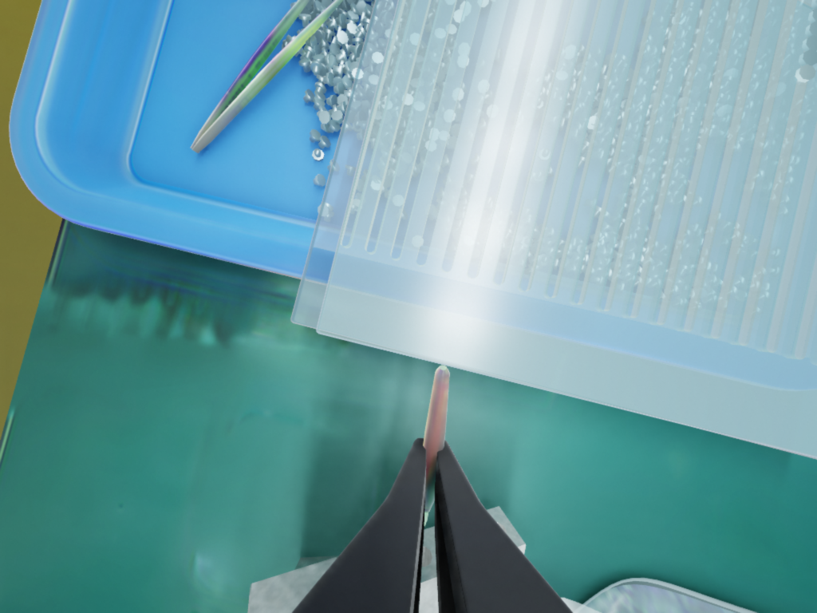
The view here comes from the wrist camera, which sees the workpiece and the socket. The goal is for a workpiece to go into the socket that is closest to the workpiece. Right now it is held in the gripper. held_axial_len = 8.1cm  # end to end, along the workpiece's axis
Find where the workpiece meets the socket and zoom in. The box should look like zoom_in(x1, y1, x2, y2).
zoom_in(330, 420, 480, 570)
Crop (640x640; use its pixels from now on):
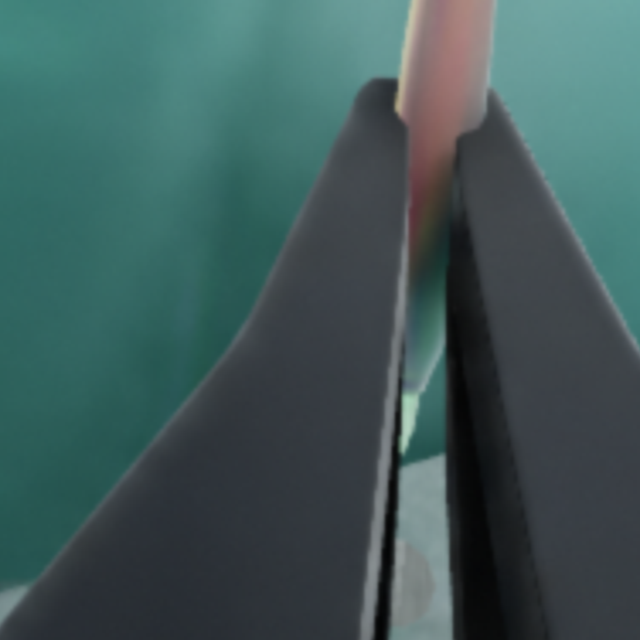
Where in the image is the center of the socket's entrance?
x=391, y=581
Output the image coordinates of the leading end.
x=399, y=449
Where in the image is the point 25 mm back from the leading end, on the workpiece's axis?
x=417, y=301
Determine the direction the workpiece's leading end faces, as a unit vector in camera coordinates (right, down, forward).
[-0.03, 0.84, 0.55]
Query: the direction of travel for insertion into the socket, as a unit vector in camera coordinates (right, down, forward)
[-0.05, 0.96, 0.29]
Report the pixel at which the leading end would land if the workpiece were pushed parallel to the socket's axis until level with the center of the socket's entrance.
x=391, y=545
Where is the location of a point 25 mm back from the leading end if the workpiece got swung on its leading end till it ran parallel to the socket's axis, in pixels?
x=416, y=221
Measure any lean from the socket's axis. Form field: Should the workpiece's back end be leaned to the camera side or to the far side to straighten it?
The back end should be leaned 16° to the far side.
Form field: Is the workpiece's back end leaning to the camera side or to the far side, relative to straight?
The back end leans 16° to the camera side.
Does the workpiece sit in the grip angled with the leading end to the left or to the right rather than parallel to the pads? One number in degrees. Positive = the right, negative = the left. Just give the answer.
-2
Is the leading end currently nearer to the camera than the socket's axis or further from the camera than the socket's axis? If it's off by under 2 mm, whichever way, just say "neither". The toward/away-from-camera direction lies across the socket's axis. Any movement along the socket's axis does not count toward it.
further
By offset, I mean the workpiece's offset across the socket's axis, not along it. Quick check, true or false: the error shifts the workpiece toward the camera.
False
